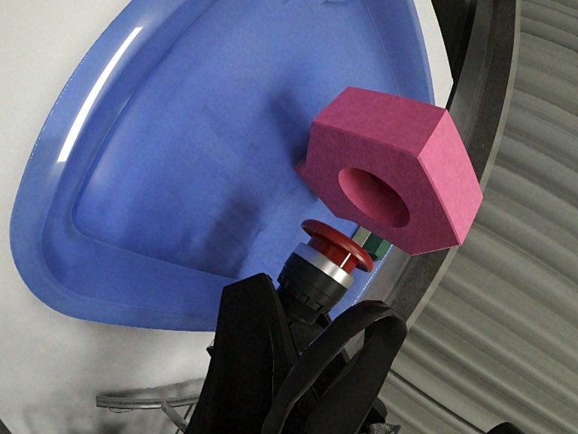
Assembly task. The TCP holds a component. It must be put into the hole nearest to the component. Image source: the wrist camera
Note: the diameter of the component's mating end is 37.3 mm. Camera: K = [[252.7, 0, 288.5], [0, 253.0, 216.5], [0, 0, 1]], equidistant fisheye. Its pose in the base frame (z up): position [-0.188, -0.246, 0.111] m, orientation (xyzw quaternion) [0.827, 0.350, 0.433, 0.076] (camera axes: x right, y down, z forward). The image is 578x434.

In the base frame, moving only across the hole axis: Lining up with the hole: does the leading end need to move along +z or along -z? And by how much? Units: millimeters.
0.2 mm +z
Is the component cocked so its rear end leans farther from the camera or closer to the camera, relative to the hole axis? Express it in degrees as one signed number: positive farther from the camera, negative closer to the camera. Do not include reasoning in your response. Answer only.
4.3
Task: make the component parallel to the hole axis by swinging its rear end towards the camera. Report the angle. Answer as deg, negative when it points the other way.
4.3
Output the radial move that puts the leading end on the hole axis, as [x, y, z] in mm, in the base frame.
[0.1, 0.0, 0.2]
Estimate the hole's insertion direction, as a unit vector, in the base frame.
[0.00, 1.00, 0.00]
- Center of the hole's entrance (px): (372, 199)
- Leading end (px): (343, 237)
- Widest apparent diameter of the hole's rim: 86 px
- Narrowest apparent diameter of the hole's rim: 37 px
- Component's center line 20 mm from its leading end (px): (316, 275)
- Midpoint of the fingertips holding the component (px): (277, 293)
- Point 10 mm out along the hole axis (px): (360, 215)
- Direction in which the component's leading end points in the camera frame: [0.58, -0.81, 0.12]
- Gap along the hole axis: 23.3 mm
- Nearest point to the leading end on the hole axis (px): (343, 238)
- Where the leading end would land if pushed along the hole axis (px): (372, 199)
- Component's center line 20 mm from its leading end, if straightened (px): (314, 273)
